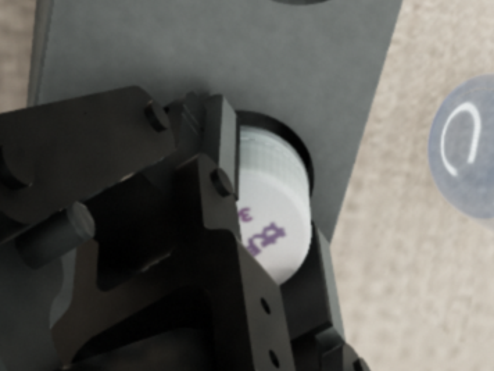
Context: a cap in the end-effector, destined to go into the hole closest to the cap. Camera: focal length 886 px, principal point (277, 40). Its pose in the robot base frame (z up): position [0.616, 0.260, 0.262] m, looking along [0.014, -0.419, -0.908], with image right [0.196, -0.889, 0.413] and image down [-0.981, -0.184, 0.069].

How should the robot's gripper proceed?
It's lined up and straight, so push it straight in.
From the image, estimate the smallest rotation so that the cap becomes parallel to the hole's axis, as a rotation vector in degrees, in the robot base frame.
[1, 1, 0]
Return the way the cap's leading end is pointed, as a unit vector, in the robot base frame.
[0.35, -0.30, -0.89]
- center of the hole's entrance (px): (237, 180)
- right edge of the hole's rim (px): (314, 178)
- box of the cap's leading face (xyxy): [167, 124, 308, 248]
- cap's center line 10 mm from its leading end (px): (238, 212)
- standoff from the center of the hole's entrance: 3.1 mm
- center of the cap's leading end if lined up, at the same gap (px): (237, 187)
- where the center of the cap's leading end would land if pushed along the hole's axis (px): (238, 181)
